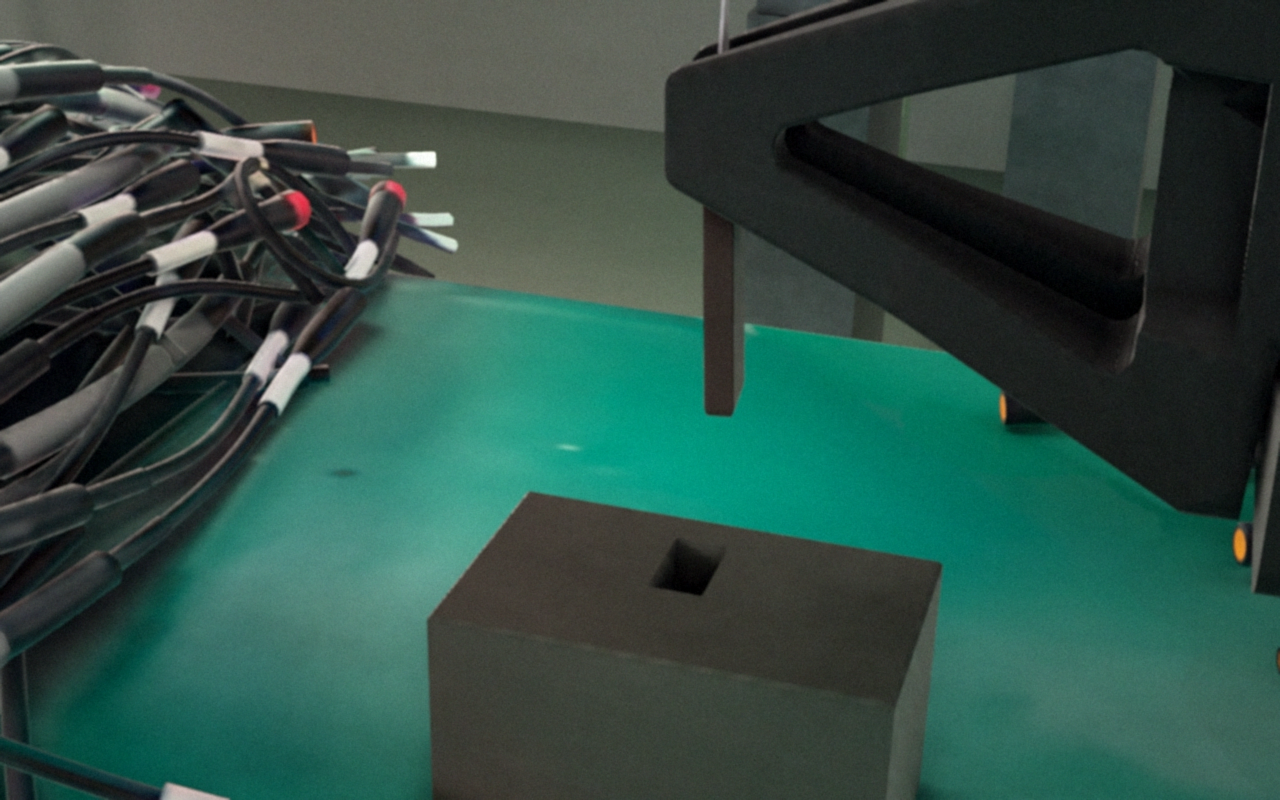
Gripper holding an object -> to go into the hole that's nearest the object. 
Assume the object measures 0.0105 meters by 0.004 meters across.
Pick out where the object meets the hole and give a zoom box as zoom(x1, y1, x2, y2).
zoom(330, 0, 980, 650)
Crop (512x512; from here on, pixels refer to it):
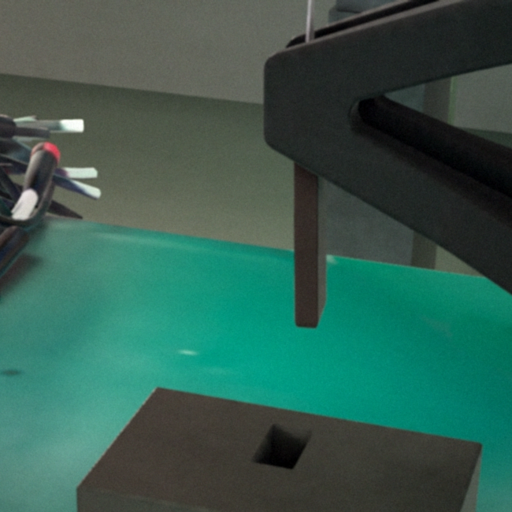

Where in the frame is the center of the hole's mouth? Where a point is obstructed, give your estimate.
(282, 445)

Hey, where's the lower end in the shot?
(310, 318)

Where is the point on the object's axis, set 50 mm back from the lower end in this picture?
(310, 29)

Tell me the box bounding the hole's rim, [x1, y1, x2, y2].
[249, 423, 314, 469]

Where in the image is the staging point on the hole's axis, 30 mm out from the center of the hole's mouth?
(288, 293)

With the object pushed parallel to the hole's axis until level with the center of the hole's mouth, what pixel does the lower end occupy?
(304, 450)

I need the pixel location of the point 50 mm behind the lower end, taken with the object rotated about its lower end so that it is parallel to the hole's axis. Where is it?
(324, 29)

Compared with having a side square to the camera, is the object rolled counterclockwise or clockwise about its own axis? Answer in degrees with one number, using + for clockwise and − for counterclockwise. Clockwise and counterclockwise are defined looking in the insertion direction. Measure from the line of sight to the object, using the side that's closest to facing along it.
+9

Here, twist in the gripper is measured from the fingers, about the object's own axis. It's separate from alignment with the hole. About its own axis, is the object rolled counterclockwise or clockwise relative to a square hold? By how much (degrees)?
Counterclockwise, 6°

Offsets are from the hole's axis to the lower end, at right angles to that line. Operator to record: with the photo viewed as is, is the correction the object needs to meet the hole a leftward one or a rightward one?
Leftward

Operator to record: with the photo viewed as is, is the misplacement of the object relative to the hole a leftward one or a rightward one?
Rightward

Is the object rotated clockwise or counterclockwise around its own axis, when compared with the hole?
Counterclockwise

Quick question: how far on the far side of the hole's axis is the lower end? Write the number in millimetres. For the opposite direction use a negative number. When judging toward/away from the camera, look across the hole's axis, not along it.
-1.2

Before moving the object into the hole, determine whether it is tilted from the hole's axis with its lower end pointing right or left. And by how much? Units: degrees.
Right, 3°

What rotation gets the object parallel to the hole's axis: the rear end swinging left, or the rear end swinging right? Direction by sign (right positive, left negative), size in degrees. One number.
+3
